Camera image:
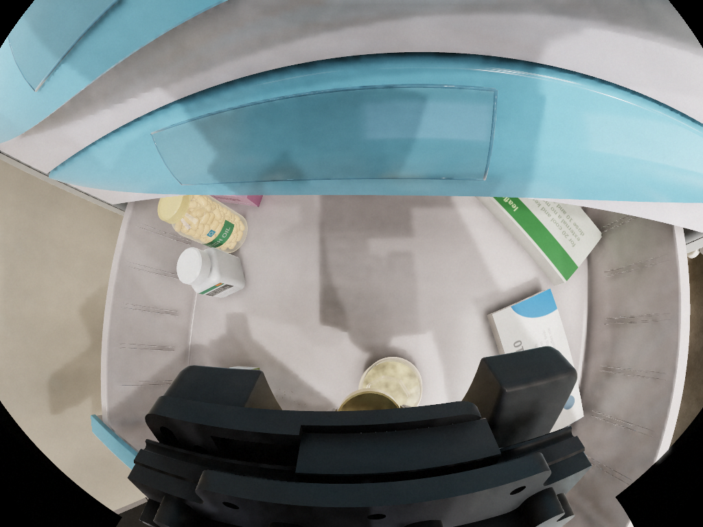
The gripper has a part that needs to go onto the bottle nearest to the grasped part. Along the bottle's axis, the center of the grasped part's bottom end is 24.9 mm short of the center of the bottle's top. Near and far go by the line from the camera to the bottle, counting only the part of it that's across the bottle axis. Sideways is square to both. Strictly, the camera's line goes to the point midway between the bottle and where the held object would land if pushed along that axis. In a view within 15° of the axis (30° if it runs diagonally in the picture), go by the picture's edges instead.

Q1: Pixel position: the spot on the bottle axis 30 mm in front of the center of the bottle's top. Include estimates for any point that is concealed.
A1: [379, 412]

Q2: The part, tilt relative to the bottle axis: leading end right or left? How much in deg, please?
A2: 10° left

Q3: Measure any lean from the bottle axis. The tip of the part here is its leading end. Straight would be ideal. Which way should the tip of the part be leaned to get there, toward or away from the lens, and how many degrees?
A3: Toward the lens, 7°

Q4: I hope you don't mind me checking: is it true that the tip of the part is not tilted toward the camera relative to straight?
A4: Yes

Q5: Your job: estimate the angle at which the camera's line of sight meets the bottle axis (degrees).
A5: 16

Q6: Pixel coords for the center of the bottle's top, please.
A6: [386, 399]

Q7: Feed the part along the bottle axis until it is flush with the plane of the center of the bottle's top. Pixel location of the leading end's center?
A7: [375, 406]

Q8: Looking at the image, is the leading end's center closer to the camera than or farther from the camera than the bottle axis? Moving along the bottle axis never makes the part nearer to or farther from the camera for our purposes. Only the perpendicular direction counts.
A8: Farther

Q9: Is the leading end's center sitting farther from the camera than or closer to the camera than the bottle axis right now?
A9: Farther

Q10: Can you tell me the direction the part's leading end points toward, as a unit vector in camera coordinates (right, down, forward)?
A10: [0.03, 0.24, 0.97]

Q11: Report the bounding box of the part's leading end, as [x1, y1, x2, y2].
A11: [337, 388, 400, 445]

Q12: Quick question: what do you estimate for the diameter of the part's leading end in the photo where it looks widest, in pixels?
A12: 63

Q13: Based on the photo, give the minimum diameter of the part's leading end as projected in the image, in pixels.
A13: 57

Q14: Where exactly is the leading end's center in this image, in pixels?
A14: [368, 417]

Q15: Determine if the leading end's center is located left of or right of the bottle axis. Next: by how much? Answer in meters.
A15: 0.0038 m left

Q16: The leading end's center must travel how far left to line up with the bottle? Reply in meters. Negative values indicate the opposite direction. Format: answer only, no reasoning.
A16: -0.0038
